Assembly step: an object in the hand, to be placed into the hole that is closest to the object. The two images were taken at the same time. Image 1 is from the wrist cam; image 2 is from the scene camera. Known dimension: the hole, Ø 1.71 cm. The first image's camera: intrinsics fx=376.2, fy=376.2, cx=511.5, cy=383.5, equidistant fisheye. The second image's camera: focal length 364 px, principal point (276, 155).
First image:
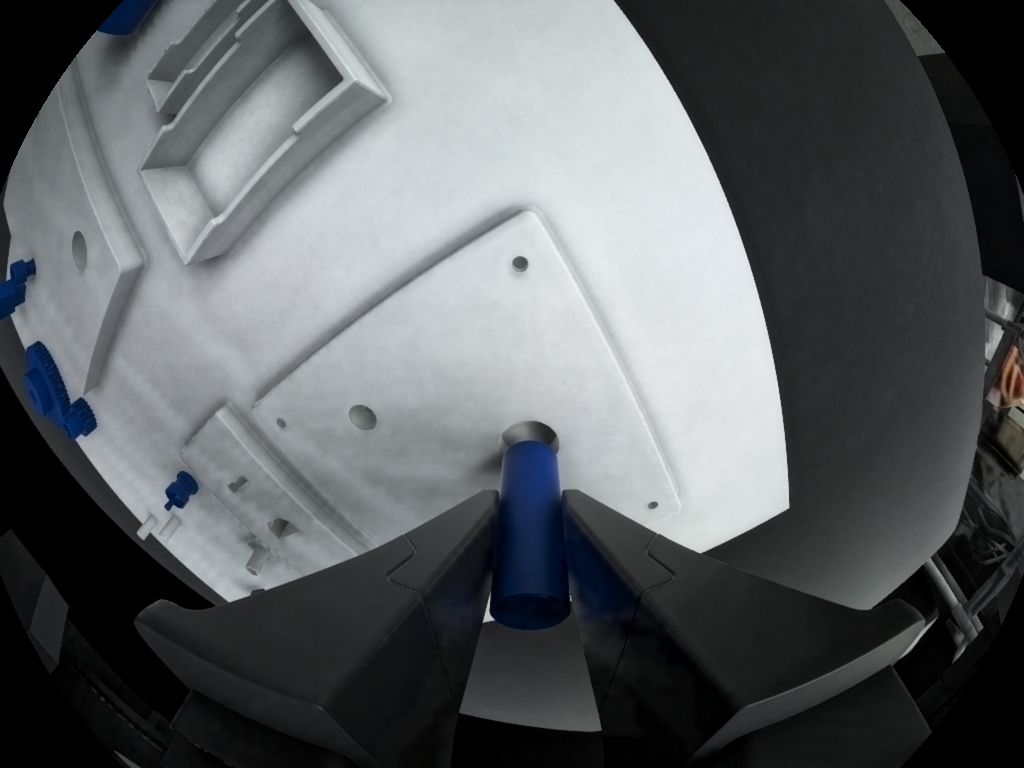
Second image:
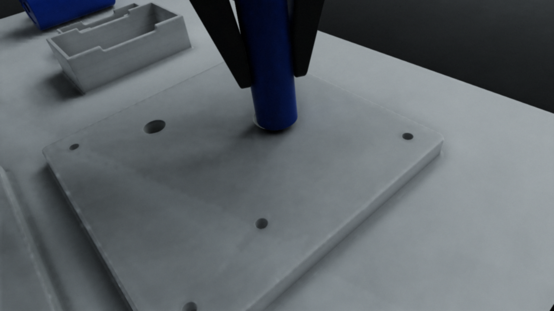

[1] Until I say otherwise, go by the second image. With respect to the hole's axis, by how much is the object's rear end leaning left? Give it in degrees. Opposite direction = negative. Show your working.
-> Leading end at (277, 118)
30 mm back along its center line: (267, 46)
If it were straight, that would be at (268, 46)
The difference has a component of 0.8 px left
At about 2.99 px/mm, that's 0.8 / 2.99 = 0.3 mm
Its rear end leans asin(0.3 / 30) = 1° that way, so its leading end points right
Answer: 1
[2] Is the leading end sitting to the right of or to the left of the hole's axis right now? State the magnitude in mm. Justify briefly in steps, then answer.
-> Leading end at (277, 118), hole at (274, 115)
Gap along the axis ≈ 1.8 mm
Pushed straight in, it lands at (277, 121)
Its miss has a component of 2.2 px right
Scale that way ≈ 2.52 px/mm
Offset = 2.2 / 2.52 = 0.9 mm
Answer: 0.9 mm right
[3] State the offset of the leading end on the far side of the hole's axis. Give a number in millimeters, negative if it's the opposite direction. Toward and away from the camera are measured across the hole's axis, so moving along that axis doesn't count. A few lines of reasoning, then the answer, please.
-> The second image: leading end at (277, 118), hole at (274, 115)
The first image: leading end at (530, 461), hole at (528, 446)
Let g be the gap along the axis, d the offset away from the second image's camera, and s the offset to the right in the second image
s ≈ 0.9 mm
In the second image it looks -1.1 mm out along the axis: 0.81 g + 0.59 d = -1.1
In the first image it looks 4.5 mm out along the axis: 0.61 g - 0.78 d + 0.11 s = 4.5
Solving: g = 1.8 mm, d = -4.3 mm
Answer: -4.3
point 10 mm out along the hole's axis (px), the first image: (529, 468)
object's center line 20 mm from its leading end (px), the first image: (530, 511)
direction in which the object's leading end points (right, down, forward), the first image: [0.03, -0.46, 0.89]
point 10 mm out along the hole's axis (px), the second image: (271, 94)
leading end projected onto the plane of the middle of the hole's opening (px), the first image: (530, 457)
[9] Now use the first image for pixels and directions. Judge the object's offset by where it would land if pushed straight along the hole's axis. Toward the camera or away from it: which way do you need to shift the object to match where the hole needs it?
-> Toward
